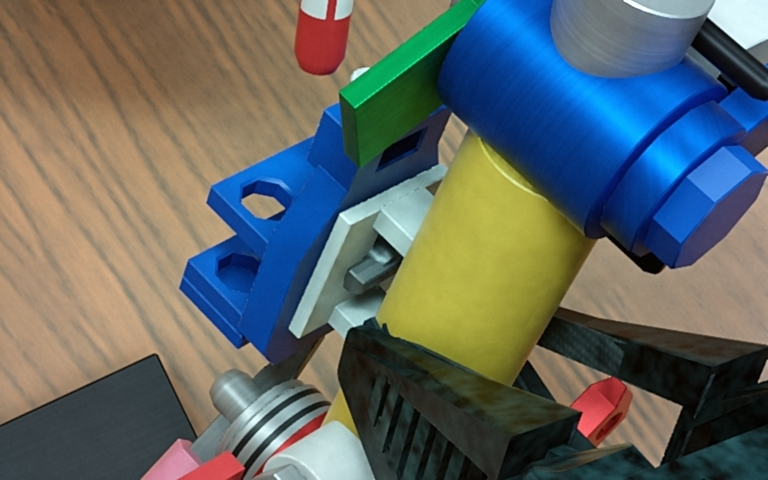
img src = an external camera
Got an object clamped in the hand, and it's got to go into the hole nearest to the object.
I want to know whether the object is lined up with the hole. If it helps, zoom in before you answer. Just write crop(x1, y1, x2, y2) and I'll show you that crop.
crop(110, 0, 440, 330)
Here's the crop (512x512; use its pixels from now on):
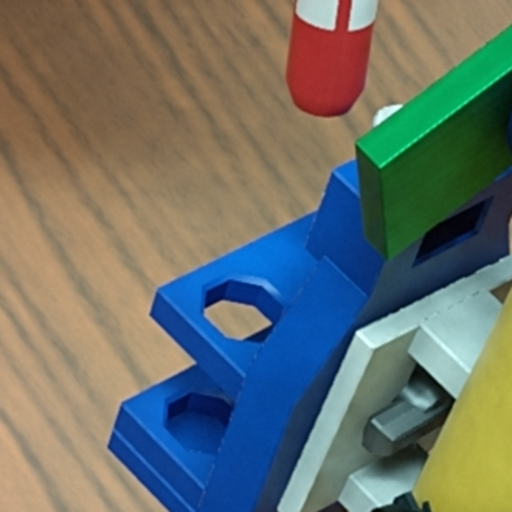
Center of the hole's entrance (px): [245, 308]
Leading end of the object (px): [322, 103]
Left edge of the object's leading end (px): [287, 96]
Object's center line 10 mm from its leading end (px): [332, 25]
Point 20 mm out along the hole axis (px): [288, 190]
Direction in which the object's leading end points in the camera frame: [-0.14, 0.80, 0.59]
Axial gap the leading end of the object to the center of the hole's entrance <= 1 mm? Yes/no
No
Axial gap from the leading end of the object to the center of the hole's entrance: 34.1 mm
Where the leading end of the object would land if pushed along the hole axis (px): [246, 308]
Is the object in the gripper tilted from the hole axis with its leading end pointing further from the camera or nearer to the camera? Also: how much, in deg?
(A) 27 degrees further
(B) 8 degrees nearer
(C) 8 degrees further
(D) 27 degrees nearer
B
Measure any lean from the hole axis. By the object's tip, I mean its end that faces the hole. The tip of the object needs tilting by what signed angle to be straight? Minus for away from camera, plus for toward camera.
-8°
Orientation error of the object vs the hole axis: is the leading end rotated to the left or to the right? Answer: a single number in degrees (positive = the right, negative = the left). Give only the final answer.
11
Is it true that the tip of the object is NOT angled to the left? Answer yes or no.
yes
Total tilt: 13 degrees
